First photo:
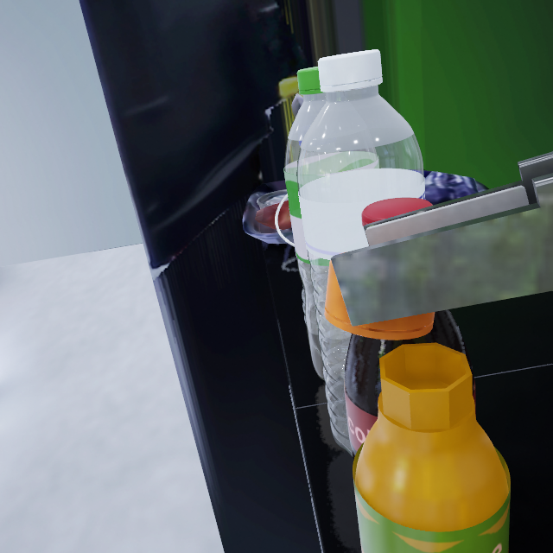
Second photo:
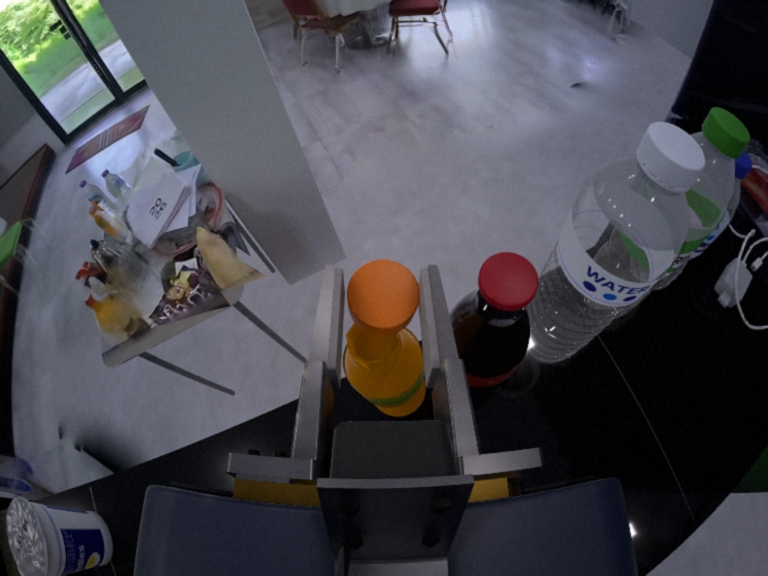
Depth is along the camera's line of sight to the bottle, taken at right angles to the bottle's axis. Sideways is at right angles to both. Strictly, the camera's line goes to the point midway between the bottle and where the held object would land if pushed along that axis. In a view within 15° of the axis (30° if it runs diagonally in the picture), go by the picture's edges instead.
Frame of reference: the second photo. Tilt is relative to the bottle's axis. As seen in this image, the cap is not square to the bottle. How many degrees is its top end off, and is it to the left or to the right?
6 degrees, to the right

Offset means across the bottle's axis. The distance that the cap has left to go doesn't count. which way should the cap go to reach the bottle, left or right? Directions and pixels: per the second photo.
left

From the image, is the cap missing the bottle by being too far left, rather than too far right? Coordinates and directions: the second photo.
No

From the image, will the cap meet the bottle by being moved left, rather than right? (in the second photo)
Yes

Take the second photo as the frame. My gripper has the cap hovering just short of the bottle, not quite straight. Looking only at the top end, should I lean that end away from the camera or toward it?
Away from the camera.

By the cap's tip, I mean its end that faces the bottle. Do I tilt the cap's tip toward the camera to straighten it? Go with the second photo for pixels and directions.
Yes.

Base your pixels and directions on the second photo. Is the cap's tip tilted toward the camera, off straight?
No.

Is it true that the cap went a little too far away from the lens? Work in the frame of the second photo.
Yes
